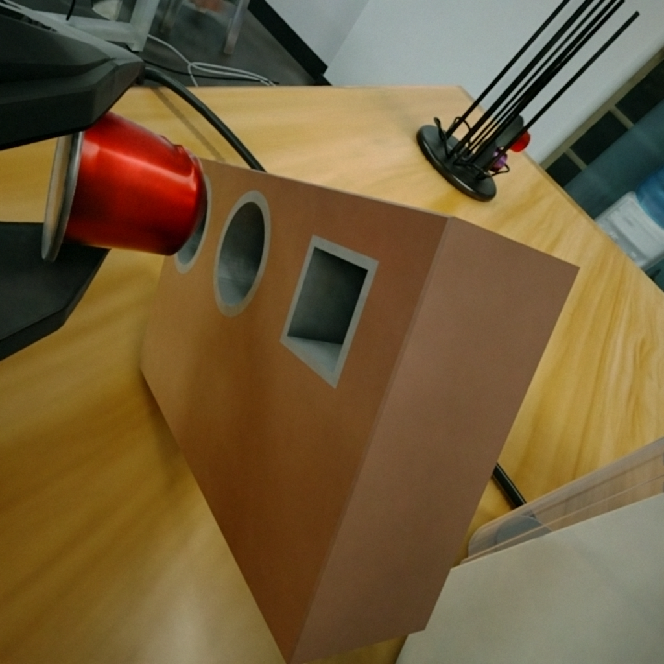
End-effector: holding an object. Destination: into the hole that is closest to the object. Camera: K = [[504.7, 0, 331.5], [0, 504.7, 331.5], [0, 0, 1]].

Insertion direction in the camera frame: [0.81, 0.14, 0.57]
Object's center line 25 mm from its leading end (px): (76, 173)
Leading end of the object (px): (197, 207)
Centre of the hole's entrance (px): (239, 253)
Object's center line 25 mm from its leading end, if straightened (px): (76, 172)
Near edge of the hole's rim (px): (261, 261)
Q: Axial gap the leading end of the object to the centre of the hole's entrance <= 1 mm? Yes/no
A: No
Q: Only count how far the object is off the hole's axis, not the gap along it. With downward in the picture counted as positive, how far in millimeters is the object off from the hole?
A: -8 mm
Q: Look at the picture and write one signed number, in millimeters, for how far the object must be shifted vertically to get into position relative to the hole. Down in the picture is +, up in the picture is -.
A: +8 mm
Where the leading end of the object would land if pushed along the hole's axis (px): (265, 227)
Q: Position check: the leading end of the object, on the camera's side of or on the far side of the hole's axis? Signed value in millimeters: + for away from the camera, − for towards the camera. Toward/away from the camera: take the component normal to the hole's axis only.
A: -12
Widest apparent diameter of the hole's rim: 107 px
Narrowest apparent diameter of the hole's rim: 42 px
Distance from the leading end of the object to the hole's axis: 15 mm
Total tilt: 0°
